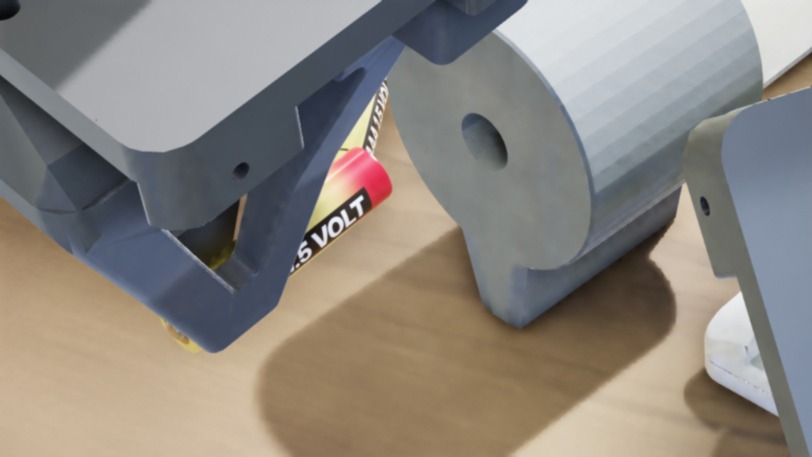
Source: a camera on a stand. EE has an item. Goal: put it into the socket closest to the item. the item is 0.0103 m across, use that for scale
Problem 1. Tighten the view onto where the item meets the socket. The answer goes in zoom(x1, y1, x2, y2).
zoom(270, 10, 540, 280)
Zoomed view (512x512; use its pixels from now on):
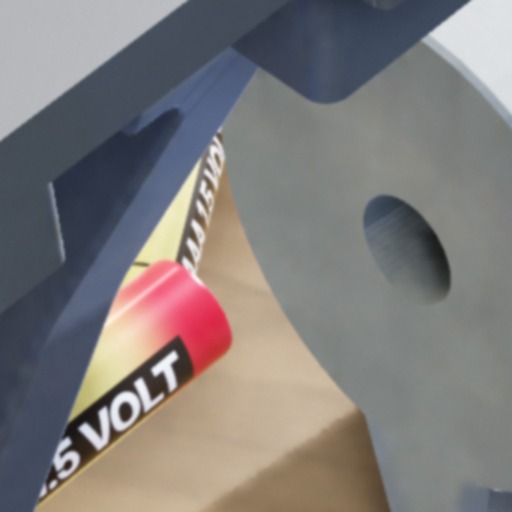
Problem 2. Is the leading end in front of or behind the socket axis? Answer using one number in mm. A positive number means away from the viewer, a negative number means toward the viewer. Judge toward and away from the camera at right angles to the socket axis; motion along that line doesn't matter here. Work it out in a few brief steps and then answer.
Leading end at [194, 304], socket at [406, 250]
Gap along the axis ≈ 24.8 mm
Pushed straight in, it lands at [396, 176]
Its miss has a component of 31.0 px toward the viewer
Scale that way ≈ 5.8 px/mm
Offset = 31.0 / 5.8 = 5.3 mm
Final answer: -5.3
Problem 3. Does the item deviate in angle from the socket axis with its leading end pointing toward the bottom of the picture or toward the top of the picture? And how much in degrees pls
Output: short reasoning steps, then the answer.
Leading end at [194, 304]
10 mm back along its center line: [112, 370]
If it were straight, that would be at [109, 358]
The difference has a component of 11.8 px toward the bottom of the picture
At about 11.55 px/mm, that's 11.8 / 11.55 = 1.0 mm
Its back end leans asin(1.0 / 10) = 6° that way, so its leading end points toward the top of the picture
Final answer: 6° up
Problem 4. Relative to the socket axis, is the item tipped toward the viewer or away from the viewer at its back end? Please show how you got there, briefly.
Leading end at [194, 304]
10 mm back along its center line: [112, 370]
If it were straight, that would be at [109, 358]
The difference has a component of 4.8 px away from the viewer
At about 5.26 px/mm, that's 4.8 / 5.26 = 0.9 mm
Its back end leans asin(0.9 / 10) = 5° that way, so its leading end points toward the viewer
Final answer: Away
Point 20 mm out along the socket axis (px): [247, 353]
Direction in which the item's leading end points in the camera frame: [0.71, -0.59, 0.39]
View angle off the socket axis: 58°
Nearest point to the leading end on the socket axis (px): [208, 379]
